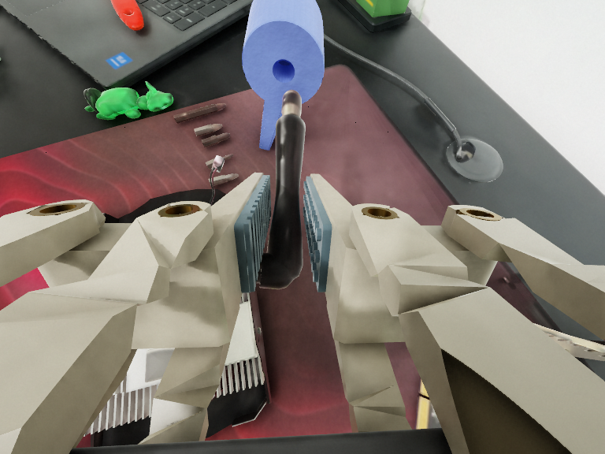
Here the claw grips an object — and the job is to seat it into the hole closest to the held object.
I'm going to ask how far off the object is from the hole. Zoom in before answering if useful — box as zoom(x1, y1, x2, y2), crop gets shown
zoom(250, 30, 370, 150)
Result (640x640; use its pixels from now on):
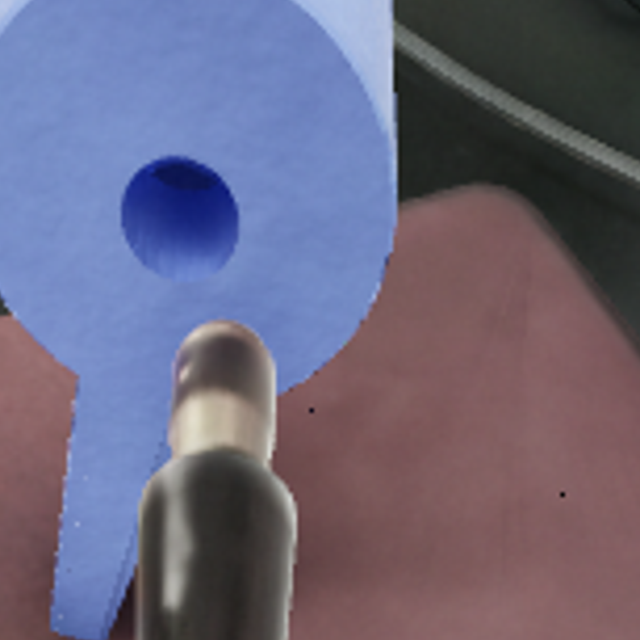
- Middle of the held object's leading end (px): [225, 360]
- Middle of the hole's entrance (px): [180, 222]
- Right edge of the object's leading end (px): [272, 366]
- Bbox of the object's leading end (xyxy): [178, 312, 272, 404]
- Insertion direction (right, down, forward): [0.02, -0.94, 0.35]
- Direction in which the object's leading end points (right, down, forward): [0.02, -0.93, 0.38]
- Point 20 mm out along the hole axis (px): [172, 342]
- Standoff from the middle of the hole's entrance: 24.3 mm
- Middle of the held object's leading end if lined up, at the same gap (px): [170, 370]
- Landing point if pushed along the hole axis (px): [232, 211]
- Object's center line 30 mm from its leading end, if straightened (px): [215, 574]
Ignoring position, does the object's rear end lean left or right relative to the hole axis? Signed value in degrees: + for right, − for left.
-1
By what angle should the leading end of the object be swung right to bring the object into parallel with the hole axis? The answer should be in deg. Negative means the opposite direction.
-1
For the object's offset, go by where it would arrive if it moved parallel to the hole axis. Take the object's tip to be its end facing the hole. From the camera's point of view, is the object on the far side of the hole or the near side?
The near side
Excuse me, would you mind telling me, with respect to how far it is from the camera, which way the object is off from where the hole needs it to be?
Too near the camera
